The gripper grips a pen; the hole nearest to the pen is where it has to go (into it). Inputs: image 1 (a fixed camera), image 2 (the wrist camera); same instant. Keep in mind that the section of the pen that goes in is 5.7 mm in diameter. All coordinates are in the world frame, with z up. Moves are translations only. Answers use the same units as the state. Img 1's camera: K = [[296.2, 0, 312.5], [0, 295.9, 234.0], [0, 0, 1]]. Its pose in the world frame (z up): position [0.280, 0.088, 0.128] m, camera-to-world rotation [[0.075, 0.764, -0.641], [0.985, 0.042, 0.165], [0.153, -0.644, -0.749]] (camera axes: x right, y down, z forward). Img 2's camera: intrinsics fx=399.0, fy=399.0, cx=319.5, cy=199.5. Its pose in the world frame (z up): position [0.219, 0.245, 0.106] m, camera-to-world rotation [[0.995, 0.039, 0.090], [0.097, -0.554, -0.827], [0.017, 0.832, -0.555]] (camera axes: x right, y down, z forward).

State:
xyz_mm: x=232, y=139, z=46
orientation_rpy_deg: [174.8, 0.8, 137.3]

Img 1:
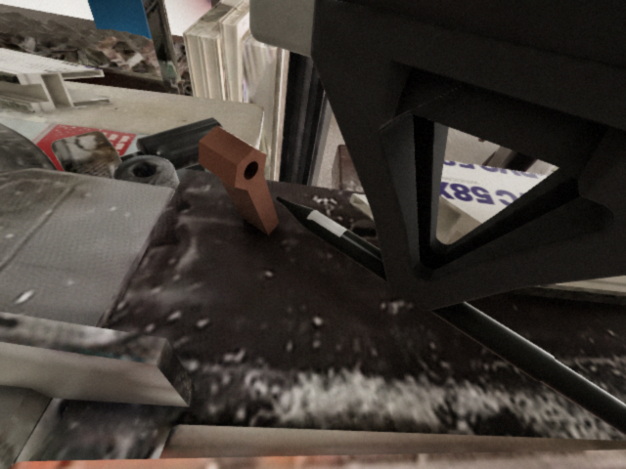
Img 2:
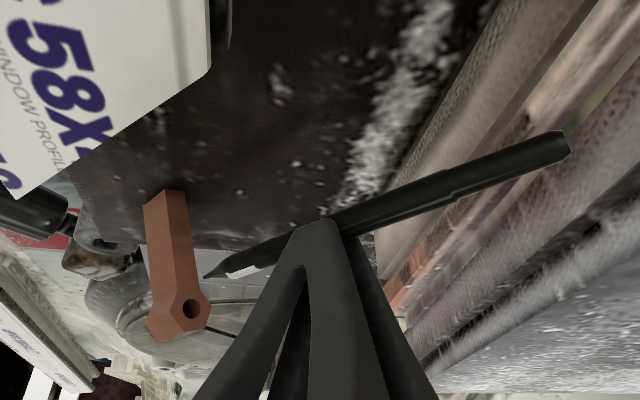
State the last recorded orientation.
[174.8, 0.8, 137.3]
